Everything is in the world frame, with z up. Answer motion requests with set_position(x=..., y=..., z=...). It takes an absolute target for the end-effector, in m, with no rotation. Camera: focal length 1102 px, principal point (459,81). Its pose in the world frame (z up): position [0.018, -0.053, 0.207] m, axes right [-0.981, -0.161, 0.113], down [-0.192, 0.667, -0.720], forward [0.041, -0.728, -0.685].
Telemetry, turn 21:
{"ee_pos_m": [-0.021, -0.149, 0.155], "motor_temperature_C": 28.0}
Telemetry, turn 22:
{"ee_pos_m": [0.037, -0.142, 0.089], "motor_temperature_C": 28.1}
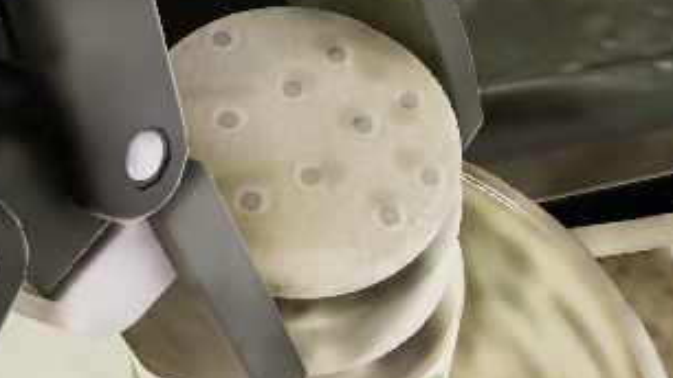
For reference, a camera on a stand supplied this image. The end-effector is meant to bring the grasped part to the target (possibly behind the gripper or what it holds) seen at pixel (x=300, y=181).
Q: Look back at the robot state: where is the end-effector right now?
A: [0.037, -0.142, 0.089]
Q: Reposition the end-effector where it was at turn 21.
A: set_position(x=-0.021, y=-0.149, z=0.155)
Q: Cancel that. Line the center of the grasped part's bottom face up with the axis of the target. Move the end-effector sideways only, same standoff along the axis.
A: set_position(x=0.037, y=-0.142, z=0.089)
